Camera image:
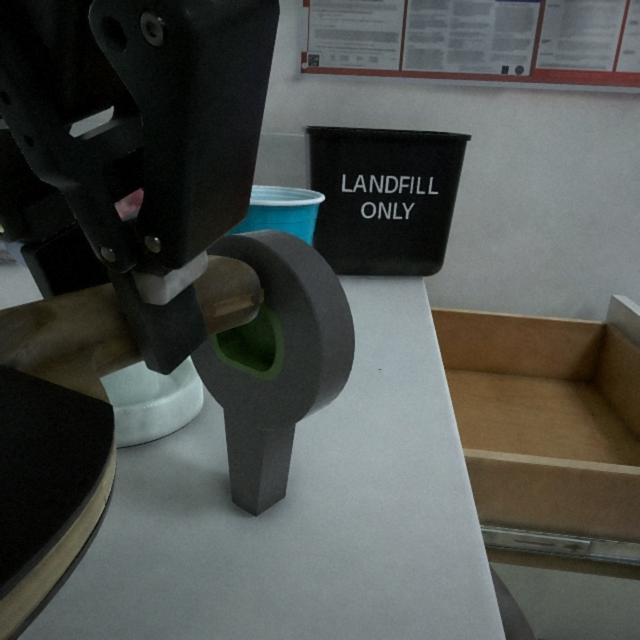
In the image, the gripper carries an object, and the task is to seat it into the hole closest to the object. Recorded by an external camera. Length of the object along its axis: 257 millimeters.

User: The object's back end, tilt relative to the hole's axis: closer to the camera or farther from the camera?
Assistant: Closer
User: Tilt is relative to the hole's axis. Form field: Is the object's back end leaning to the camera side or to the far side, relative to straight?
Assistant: The back end leans 10° to the camera side.
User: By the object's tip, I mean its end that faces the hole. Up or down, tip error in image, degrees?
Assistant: Up 4°
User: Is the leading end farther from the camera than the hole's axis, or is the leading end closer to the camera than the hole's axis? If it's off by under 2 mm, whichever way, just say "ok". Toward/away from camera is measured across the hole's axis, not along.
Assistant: Closer
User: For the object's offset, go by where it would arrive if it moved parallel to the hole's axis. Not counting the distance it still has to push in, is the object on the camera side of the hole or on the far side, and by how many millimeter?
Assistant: On the camera side, 6.4 mm.
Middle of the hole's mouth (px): (244, 336)
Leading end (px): (228, 288)
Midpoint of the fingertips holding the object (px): (137, 339)
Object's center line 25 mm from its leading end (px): (186, 302)
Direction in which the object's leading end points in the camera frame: [0.47, -0.26, 0.84]
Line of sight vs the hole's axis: 50°
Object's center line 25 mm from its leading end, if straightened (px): (177, 301)
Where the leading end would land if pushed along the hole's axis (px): (239, 285)
